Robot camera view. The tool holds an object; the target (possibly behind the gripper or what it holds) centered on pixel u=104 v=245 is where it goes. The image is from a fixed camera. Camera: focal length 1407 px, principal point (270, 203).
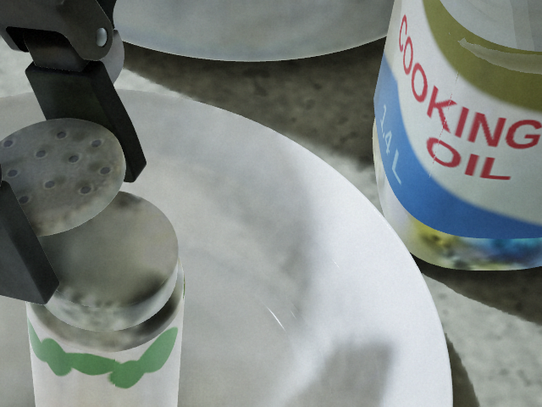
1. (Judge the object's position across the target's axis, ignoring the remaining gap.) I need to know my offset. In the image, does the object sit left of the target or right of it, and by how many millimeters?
Left of it, 13.3 mm

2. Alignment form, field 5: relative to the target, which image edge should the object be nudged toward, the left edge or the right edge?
Right edge

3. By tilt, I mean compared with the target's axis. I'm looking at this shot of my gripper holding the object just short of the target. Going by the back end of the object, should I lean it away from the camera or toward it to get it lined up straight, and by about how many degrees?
Toward the camera, 10°

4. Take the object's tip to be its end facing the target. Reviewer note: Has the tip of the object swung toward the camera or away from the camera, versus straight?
The tip has swung 10° toward the camera.

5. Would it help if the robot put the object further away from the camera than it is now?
Yes

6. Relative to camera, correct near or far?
Far

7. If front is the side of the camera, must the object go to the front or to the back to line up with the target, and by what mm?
To the back, 4.8 mm.

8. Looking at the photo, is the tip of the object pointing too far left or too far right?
It's pointing too far right.

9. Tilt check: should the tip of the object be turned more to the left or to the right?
left
